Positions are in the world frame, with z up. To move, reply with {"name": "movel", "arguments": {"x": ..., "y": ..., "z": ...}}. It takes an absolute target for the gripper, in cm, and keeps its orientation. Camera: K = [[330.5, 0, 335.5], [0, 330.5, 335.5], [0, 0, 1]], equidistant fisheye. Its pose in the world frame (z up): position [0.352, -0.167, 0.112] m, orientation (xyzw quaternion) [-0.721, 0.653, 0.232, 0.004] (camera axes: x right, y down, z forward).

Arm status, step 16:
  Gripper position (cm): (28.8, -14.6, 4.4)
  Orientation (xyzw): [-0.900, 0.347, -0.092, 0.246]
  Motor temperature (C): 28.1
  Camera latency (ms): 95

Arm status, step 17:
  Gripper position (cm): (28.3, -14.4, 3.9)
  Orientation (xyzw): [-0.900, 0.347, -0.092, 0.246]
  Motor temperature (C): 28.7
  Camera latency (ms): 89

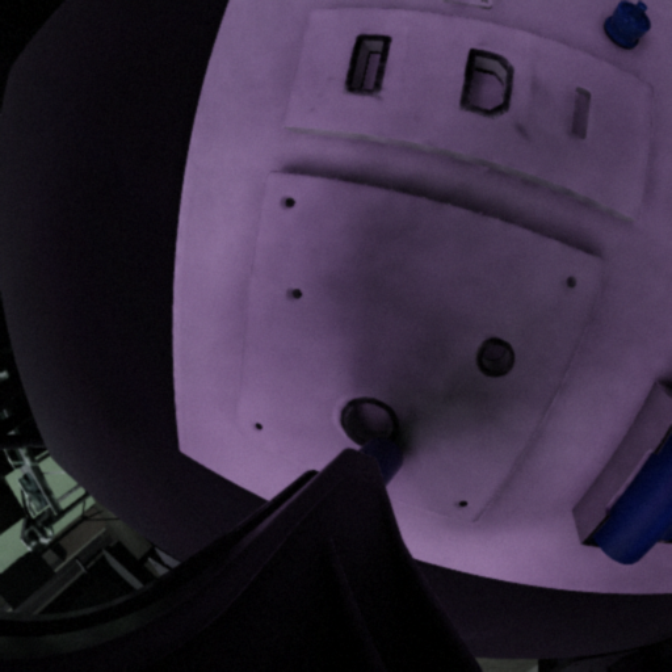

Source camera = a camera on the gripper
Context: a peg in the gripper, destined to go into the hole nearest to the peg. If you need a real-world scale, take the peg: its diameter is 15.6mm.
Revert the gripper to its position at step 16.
{"name": "movel", "arguments": {"x": 28.8, "y": -14.6, "z": 4.4}}

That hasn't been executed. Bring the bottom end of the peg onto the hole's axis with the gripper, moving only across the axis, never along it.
{"name": "movel", "arguments": {"x": 29.4, "y": -13.7, "z": 3.9}}
